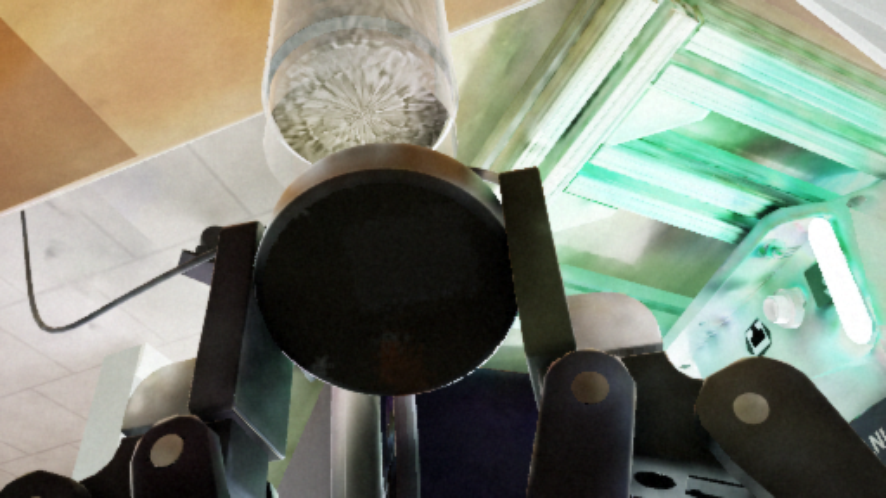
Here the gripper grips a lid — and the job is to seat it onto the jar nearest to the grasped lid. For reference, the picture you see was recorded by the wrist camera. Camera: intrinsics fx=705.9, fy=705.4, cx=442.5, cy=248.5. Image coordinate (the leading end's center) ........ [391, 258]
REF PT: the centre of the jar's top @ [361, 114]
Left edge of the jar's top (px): [274, 115]
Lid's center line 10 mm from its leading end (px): [388, 288]
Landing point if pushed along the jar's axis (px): [384, 114]
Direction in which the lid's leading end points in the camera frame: [-0.03, -0.49, 0.87]

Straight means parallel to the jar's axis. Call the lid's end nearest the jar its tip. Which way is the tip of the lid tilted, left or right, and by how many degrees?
Right, 4 degrees

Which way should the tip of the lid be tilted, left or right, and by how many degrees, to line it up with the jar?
Left, 4 degrees
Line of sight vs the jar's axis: 38°
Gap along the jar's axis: 42 mm

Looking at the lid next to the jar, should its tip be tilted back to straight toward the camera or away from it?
Its tip should be tilted back toward the camera.

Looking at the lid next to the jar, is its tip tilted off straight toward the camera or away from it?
Its tip is tilted off away from the camera.
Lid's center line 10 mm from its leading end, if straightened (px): [393, 302]

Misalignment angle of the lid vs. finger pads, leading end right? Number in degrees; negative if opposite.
-2
